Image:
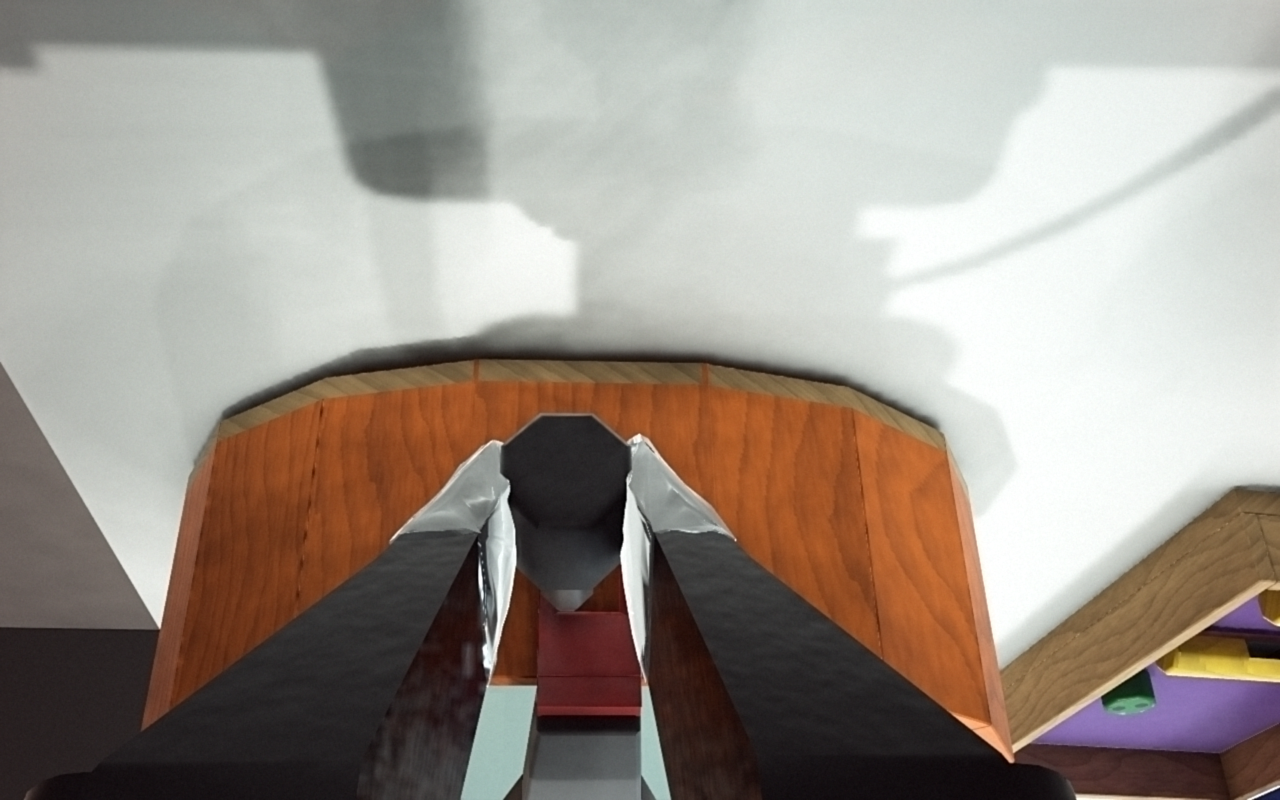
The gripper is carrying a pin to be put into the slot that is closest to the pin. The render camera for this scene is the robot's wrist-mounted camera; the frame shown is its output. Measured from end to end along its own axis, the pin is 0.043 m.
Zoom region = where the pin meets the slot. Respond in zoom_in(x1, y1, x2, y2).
zoom_in(250, 290, 760, 800)
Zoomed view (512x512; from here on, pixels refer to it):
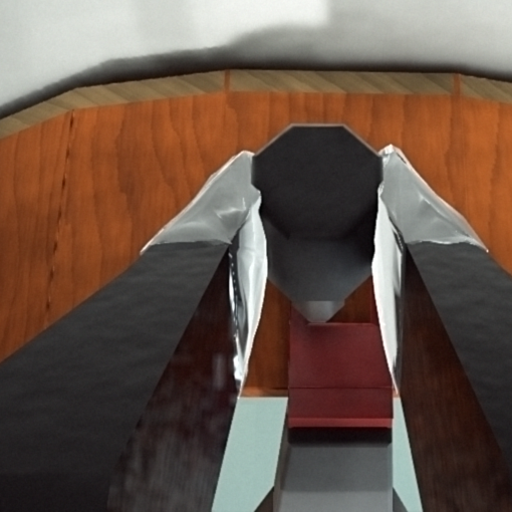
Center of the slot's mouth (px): (341, 251)
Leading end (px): (318, 307)
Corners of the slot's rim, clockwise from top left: (311, 184), (372, 185), (374, 323), (308, 322)
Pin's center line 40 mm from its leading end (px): (317, 186)
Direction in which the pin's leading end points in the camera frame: [-0.04, 0.52, 0.85]
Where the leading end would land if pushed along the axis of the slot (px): (318, 312)
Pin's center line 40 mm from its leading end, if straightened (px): (320, 182)

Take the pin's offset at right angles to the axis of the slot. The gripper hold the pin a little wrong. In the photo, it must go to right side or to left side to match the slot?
Right side

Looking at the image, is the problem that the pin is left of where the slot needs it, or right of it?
It's left of it.

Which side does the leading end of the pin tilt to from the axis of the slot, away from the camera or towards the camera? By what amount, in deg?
Away, 1°

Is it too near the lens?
Yes

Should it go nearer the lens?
No

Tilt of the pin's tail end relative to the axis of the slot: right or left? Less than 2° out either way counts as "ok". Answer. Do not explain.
ok

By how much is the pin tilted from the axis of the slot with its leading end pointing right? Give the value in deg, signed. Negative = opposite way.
0
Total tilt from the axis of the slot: 1°
